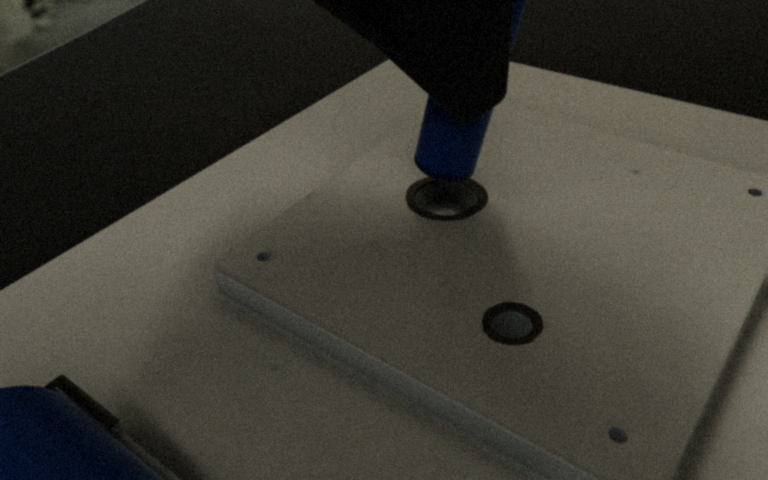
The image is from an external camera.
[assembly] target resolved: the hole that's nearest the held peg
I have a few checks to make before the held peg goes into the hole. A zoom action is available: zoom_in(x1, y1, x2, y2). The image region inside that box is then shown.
zoom_in(370, 100, 520, 250)
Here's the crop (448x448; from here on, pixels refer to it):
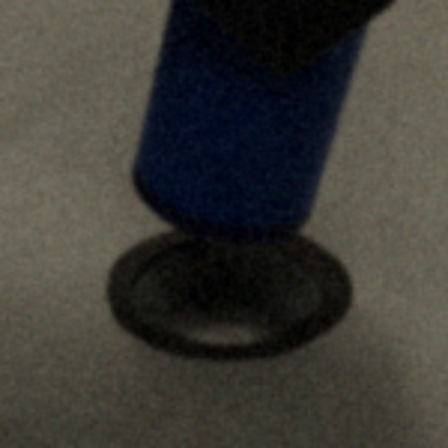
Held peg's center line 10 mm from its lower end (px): [247, 96]
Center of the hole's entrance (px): [225, 288]
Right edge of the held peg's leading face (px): [310, 210]
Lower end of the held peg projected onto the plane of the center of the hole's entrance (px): [220, 287]
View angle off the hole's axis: 55°
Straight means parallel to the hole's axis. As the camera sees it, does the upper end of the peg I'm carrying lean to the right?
Yes
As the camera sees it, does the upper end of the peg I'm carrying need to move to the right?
No
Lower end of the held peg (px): [220, 194]
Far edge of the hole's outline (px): [225, 235]
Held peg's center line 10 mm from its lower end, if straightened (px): [220, 93]
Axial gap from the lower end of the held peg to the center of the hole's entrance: 10 mm
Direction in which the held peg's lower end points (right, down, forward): [-0.17, 0.75, 0.64]
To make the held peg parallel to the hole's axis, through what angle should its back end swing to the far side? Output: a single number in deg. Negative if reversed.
1
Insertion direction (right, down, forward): [0.06, 0.78, 0.62]
